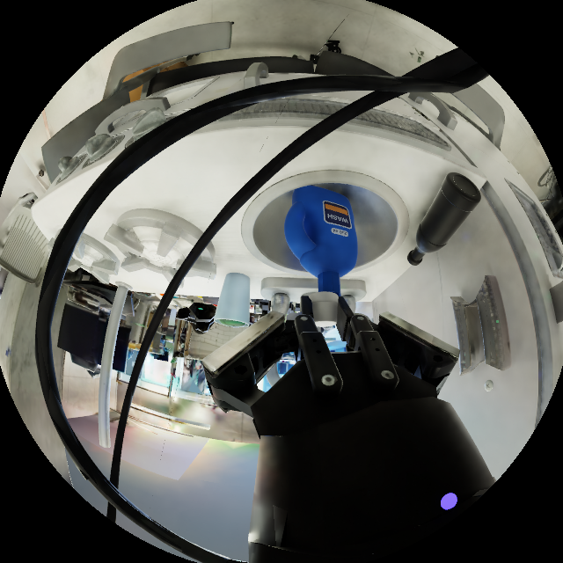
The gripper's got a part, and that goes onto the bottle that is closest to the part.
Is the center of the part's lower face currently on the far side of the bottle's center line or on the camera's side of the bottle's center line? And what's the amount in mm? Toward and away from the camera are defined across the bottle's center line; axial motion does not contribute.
Can't tell exactly from this view: somewhere between 12.0 mm to the camera's side and 1.0 mm to the camera's side. A closer look or another angle would help.
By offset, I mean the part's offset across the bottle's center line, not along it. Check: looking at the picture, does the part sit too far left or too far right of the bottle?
Too far left
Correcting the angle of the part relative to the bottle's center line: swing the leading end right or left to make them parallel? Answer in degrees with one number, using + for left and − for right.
0
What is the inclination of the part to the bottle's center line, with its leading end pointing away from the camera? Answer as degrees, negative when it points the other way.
2
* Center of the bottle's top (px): [329, 295]
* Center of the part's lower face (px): [323, 297]
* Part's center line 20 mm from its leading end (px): [323, 320]
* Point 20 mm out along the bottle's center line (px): [330, 318]
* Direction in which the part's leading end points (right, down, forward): [0.05, -0.90, 0.43]
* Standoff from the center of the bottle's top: 3.4 mm
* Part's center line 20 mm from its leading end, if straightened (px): [323, 320]
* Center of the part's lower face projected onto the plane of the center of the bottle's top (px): [322, 293]
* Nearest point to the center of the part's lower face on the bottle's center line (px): [329, 299]
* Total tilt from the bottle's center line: 2°
